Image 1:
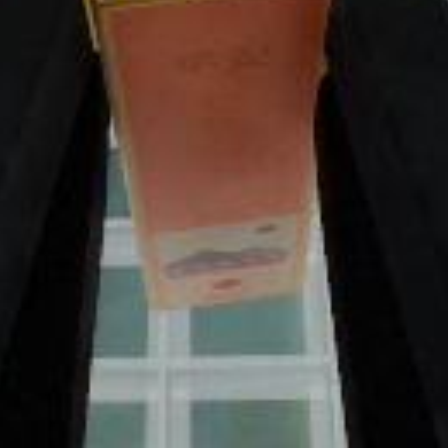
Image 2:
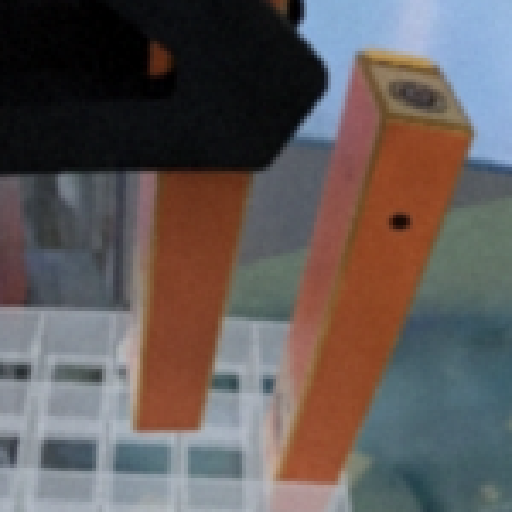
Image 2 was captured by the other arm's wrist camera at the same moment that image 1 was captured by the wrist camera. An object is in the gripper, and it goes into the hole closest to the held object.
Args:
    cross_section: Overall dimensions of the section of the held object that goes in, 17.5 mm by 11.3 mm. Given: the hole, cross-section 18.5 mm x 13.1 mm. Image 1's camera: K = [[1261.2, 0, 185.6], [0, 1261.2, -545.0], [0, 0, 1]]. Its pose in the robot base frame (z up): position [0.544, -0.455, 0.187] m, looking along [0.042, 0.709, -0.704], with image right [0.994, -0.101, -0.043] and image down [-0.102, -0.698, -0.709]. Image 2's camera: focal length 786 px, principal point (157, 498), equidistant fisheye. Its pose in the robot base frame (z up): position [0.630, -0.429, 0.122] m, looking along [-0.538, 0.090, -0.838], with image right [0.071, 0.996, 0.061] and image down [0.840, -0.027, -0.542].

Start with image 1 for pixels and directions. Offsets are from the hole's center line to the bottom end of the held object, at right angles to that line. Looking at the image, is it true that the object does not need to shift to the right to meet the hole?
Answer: No
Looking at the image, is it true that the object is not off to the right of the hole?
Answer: Yes
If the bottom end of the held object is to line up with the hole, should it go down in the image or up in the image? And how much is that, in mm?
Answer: Down, 2.6 mm
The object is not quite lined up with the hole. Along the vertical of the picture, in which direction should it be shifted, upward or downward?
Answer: Downward
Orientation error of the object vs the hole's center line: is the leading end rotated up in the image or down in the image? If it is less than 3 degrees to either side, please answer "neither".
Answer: neither
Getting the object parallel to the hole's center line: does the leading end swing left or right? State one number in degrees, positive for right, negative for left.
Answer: 1
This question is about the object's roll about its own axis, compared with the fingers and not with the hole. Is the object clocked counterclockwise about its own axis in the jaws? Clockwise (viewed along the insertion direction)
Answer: Yes
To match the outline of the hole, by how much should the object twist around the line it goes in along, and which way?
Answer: Clockwise, 7°.
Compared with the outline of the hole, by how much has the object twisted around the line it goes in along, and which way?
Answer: Anticlockwise, 7°.
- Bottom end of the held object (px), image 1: (221, 246)
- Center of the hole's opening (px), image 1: (245, 288)
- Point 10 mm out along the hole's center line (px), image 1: (245, 266)
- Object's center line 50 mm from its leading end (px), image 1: (214, 78)
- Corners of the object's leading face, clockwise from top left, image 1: (140, 202), (287, 181), (305, 292), (149, 315)
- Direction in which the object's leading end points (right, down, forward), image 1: [0.03, 0.72, 0.69]
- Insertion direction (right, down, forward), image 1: [0.04, 0.71, 0.70]
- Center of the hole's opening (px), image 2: (143, 430)
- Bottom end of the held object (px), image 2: (162, 392)
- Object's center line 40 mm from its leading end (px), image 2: (188, 199)
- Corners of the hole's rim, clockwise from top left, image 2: (109, 387), (182, 391), (181, 476), (102, 471)
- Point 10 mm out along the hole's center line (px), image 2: (146, 392)
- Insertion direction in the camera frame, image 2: [-0.06, 0.54, 0.84]
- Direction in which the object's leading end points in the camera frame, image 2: [-0.08, 0.53, 0.84]
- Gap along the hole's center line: 7.1 mm
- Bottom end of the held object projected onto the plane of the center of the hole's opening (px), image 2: (159, 418)
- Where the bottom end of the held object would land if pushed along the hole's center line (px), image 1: (222, 262)
